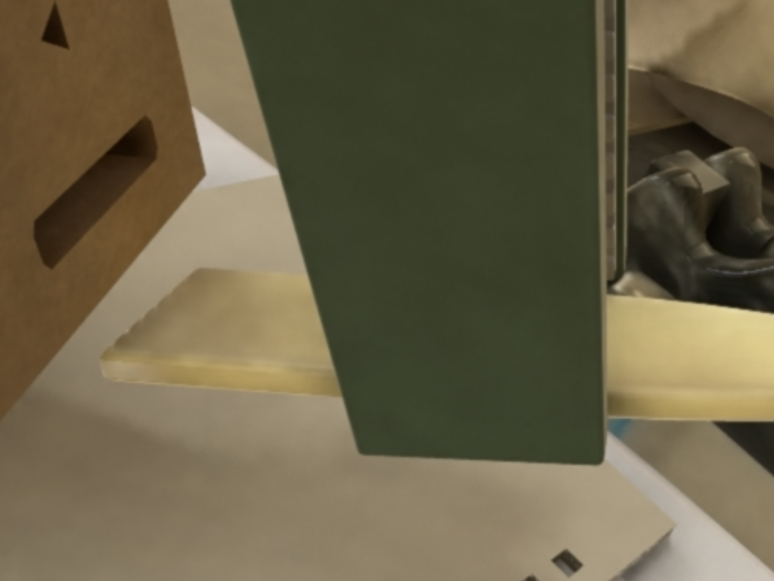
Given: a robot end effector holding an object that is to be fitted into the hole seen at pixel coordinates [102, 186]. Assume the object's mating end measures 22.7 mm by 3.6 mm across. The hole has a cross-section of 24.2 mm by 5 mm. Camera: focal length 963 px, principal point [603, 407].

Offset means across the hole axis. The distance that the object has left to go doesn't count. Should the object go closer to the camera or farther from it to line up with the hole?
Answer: Closer
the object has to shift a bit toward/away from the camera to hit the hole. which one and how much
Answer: toward, 9.8 mm
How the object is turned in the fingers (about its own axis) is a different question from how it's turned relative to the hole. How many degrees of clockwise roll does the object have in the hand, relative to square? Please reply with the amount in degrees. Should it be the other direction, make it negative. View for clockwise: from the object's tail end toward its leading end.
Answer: 10
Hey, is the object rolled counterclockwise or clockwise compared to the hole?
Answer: clockwise
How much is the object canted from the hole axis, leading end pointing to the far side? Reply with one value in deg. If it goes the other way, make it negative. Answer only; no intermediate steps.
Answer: 1
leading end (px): [150, 319]
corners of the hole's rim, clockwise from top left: [29, 225], [148, 111], [159, 155], [47, 274]
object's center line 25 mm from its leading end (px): [376, 335]
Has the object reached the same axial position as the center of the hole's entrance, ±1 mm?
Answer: yes
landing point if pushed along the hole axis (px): [146, 318]
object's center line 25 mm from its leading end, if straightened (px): [377, 340]
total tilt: 2°
